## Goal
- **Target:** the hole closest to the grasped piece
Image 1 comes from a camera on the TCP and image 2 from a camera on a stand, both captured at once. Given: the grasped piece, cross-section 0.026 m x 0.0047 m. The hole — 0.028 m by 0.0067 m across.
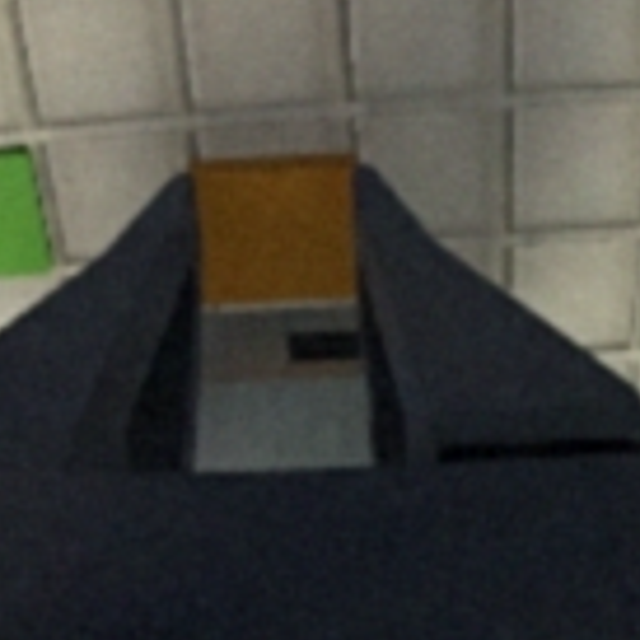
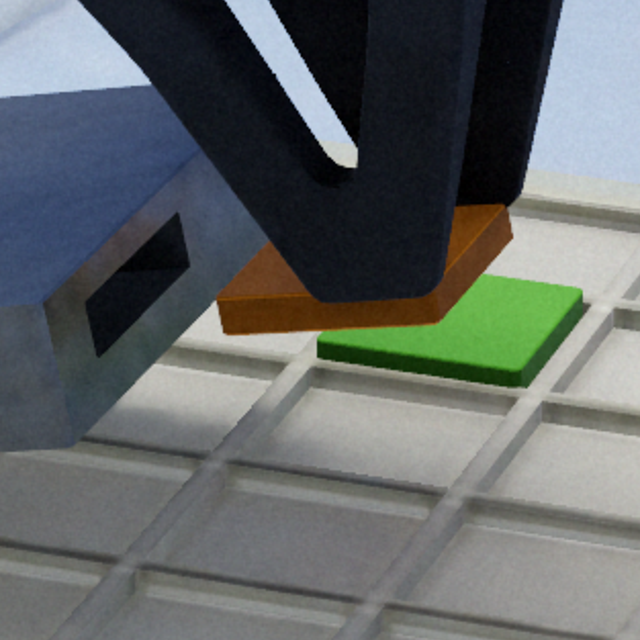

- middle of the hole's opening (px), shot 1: [369, 344]
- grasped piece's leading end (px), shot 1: [283, 292]
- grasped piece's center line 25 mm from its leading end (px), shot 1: [272, 169]
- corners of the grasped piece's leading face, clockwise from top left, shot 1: [204, 287], [362, 278], [364, 298], [203, 306]
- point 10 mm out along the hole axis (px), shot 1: [367, 300]
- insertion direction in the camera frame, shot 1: [0.12, 0.71, 0.69]
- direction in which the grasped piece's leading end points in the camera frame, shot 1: [0.11, 0.72, 0.69]
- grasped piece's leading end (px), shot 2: [258, 273]
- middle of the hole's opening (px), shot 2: [138, 283]
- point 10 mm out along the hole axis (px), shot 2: [221, 277]
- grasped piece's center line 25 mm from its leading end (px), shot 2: [466, 261]
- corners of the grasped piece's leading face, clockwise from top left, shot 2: [295, 211], [303, 249], [220, 337], [211, 298]
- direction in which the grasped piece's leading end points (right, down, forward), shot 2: [-0.91, 0.05, 0.41]
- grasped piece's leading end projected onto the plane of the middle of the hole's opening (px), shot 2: [191, 278]
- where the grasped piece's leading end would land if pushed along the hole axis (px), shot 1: [287, 327]
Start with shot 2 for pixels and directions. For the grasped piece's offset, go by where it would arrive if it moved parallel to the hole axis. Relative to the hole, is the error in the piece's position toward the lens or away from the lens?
Away from the lens
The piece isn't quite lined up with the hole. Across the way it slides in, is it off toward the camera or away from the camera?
away
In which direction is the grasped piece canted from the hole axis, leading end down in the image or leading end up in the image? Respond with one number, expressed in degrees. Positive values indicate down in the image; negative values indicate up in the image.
-1
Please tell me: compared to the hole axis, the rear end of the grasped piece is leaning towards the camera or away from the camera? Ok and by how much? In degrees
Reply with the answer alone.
0°
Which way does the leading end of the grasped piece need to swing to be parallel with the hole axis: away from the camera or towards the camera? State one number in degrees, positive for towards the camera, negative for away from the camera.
0
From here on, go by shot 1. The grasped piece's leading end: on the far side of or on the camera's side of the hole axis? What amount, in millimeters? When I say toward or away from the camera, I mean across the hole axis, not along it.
far side, 5.0 mm
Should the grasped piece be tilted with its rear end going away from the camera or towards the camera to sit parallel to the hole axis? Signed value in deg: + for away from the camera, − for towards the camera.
-1
